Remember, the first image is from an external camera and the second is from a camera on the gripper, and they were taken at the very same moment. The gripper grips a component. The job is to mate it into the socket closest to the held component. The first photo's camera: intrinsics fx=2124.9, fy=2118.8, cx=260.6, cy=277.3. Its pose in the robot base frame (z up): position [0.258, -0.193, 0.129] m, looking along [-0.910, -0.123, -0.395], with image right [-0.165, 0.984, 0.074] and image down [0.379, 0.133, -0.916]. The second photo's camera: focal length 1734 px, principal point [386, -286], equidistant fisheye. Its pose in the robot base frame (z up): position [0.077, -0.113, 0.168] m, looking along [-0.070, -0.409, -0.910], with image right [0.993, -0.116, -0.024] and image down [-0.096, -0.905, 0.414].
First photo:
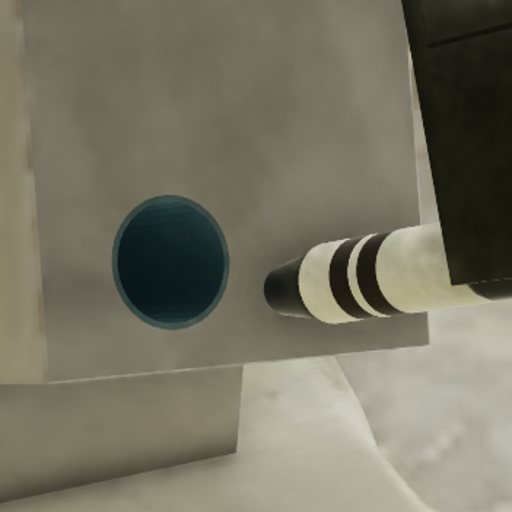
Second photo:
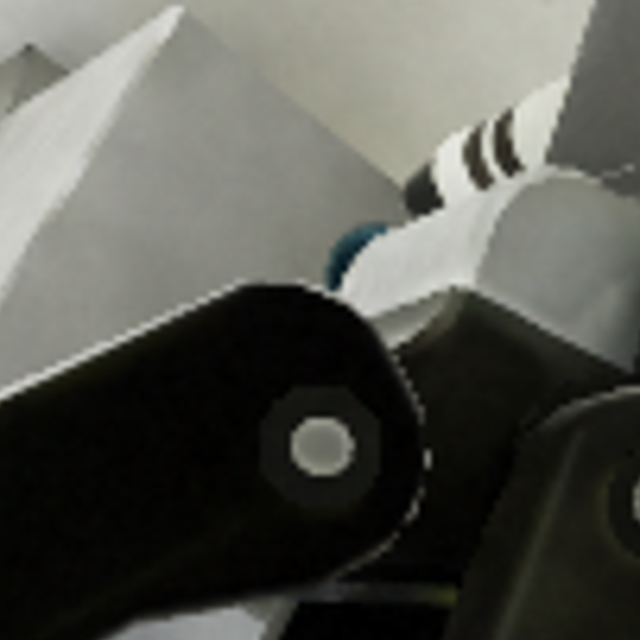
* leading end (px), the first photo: [278, 291]
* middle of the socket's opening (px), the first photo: [171, 262]
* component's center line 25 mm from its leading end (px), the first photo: [440, 265]
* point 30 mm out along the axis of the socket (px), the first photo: [334, 246]
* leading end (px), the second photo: [419, 200]
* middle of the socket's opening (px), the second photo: [384, 292]
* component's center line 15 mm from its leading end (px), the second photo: [512, 156]
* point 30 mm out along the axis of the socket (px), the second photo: [592, 216]
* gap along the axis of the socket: 10.6 mm
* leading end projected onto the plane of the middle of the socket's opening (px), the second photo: [353, 227]
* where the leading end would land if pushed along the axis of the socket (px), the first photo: [223, 295]
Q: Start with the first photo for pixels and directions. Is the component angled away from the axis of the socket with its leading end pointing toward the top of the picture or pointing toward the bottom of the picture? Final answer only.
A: down
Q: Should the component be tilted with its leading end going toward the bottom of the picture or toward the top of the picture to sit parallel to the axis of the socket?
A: up
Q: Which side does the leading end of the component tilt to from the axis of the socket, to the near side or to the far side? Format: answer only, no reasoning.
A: near side
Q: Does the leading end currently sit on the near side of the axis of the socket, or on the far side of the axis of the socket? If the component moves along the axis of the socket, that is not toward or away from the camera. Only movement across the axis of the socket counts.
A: far side
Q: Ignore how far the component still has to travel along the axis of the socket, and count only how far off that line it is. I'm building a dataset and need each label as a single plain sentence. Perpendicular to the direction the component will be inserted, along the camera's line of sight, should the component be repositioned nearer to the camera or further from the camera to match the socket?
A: It should be repositioned nearer to the camera.
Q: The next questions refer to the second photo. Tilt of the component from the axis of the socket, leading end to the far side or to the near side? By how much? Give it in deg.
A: far side, 5°
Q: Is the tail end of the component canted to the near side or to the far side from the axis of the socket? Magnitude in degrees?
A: near side, 5°
